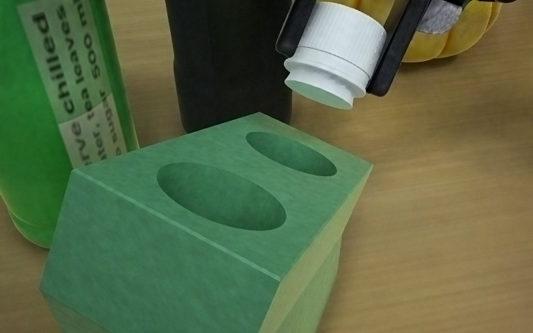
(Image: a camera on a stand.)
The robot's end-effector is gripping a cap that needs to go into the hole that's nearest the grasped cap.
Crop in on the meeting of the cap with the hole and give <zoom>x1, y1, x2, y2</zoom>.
<zoom>170, 0, 430, 260</zoom>
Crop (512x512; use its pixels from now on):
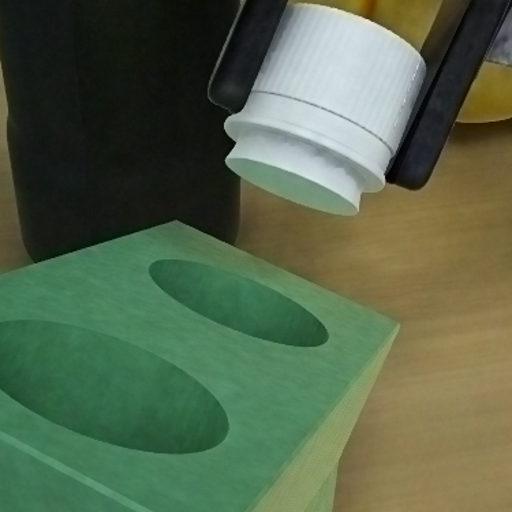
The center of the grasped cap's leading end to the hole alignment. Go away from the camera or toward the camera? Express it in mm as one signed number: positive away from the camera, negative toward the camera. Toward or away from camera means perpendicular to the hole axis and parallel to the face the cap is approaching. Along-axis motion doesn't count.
-11.7
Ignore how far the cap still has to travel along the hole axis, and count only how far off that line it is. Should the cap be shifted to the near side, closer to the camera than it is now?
Yes
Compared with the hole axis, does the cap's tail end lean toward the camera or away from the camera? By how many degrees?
20° away
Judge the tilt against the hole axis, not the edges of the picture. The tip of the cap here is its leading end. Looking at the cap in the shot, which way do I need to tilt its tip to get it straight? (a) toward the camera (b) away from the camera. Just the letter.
b
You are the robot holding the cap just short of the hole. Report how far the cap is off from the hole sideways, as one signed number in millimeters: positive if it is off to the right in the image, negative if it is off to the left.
+0.9 mm
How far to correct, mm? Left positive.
0.9 mm
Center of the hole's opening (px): (239, 301)
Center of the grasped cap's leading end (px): (290, 187)
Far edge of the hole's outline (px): (248, 278)
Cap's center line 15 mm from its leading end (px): (321, 110)
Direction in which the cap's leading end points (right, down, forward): [-0.38, 0.93, -0.03]
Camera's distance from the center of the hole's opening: 19.5 cm
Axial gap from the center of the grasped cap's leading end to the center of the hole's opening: 19.9 mm
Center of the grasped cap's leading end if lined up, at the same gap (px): (281, 196)
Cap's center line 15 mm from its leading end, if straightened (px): (323, 108)
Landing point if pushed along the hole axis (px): (250, 286)
